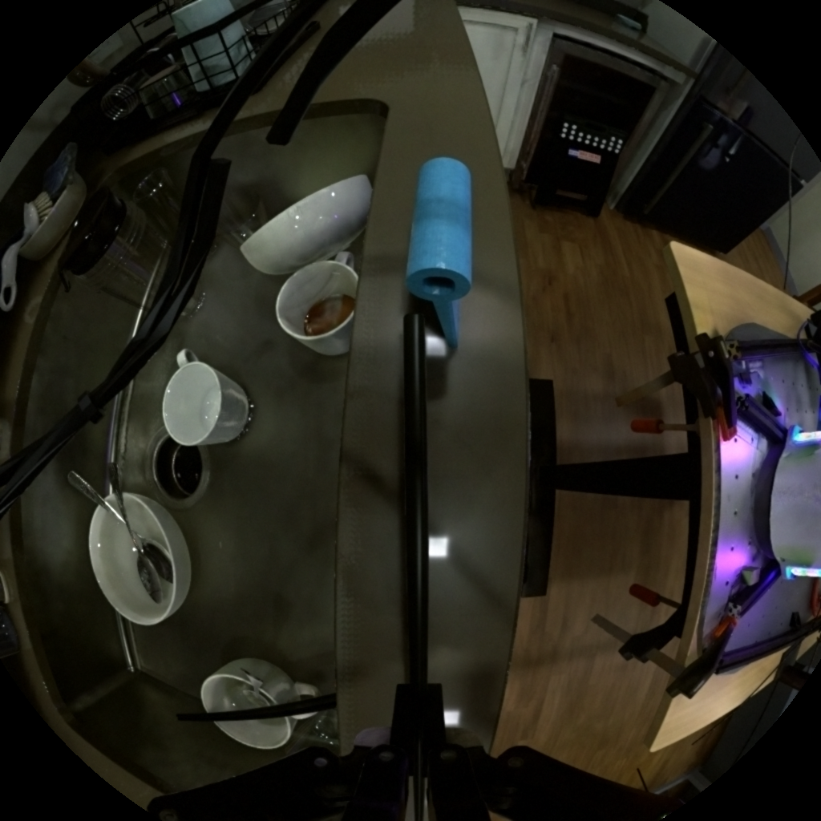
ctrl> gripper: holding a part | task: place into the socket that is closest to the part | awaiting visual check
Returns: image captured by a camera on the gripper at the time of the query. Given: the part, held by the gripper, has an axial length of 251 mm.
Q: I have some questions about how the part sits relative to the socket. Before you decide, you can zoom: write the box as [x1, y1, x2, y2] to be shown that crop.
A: [370, 240, 510, 380]
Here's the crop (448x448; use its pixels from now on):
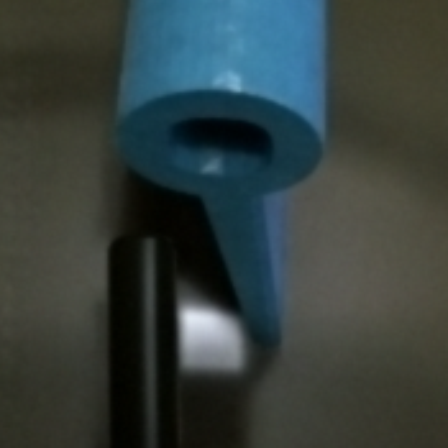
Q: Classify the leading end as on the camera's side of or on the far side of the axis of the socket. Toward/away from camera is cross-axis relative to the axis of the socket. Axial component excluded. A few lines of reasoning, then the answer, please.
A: Leading end at (141, 242), socket at (219, 148)
Gap along the axis ≈ 7.1 mm
Pushed straight in, it lands at (146, 189)
Its miss has a component of 47.4 px away from the camera
Scale that way ≈ 4.42 px/mm
Offset = 47.4 / 4.42 = 10.7 mm
Answer: Far side
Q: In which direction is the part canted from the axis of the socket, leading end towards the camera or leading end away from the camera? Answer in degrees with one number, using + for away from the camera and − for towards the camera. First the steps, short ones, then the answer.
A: If it were straight, the part would be seen about 63° from end-on
It's seen about 63° from end-on
Its tail end leans 63 - 63 = 0°
Answer: 0
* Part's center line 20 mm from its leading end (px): (144, 405)
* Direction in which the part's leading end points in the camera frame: [-0.01, -0.98, 0.18]
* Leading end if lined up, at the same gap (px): (215, 204)
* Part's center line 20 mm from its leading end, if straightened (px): (125, 405)
